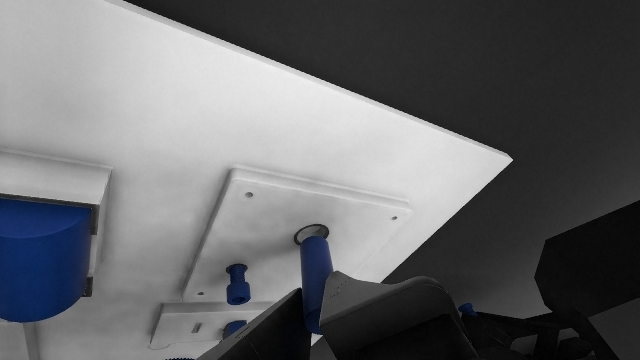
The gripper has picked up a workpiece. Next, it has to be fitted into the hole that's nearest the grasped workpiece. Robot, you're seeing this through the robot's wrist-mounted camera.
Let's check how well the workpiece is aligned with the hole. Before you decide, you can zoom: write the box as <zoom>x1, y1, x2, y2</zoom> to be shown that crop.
<zoom>240, 190, 410, 360</zoom>
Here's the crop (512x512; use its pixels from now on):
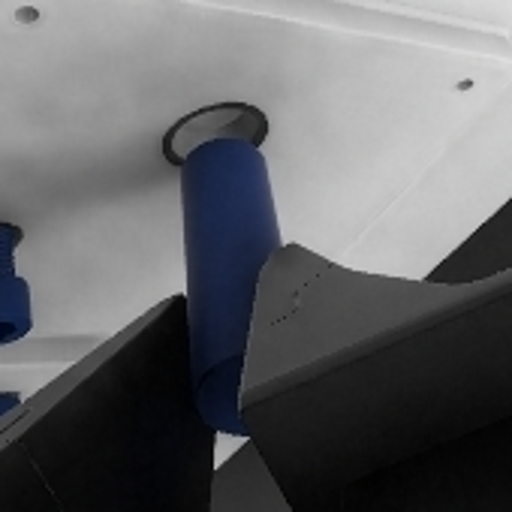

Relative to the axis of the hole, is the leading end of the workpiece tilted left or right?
right

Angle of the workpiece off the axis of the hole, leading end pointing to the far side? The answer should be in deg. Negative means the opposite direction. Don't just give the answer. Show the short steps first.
If it were straight, the workpiece would be seen about 58° from end-on
It's seen about 38° from end-on
Its rear end leans 58 - 38 = 20° to the near side, so its leading end points to the far side
Answer: 20

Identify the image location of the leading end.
(223,171)

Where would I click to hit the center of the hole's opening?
(215,137)

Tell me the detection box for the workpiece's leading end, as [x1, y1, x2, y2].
[180, 135, 267, 206]

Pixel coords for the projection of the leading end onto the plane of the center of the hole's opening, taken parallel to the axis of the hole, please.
(214,137)

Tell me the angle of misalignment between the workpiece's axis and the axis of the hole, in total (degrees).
21
